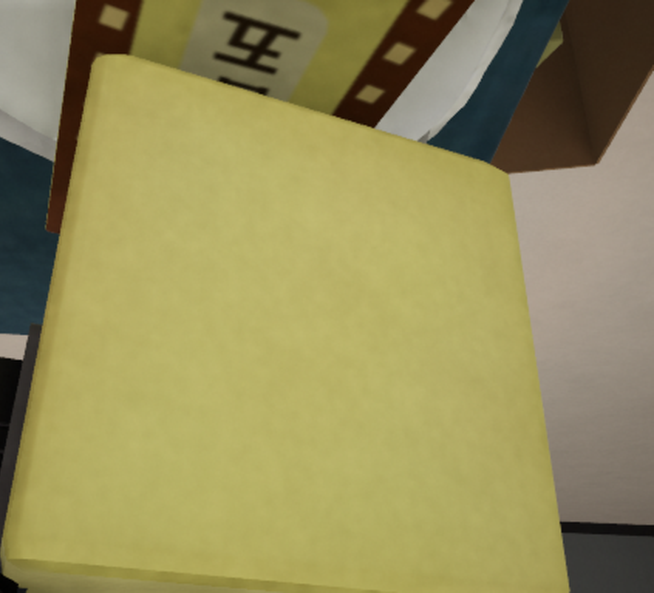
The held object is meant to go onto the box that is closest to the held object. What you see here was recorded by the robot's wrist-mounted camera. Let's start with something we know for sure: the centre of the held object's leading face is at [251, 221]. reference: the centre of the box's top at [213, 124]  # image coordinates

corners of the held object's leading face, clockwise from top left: [104, 42], [510, 159], [333, 320], [60, 266]
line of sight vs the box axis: 50°
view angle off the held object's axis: 57°
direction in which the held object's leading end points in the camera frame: [0.05, -0.89, 0.45]
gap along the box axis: 19.3 mm
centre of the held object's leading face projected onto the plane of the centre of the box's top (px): [256, 144]
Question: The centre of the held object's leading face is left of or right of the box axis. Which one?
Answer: right
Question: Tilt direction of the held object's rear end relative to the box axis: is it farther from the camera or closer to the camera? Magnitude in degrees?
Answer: 0°
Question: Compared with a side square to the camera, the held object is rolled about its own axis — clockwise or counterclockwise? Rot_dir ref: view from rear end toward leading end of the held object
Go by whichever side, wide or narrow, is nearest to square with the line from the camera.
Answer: clockwise
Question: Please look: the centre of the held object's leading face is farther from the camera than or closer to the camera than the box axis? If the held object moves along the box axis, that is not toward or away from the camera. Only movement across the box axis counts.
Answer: farther
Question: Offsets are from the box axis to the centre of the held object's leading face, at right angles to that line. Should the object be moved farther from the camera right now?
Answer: No
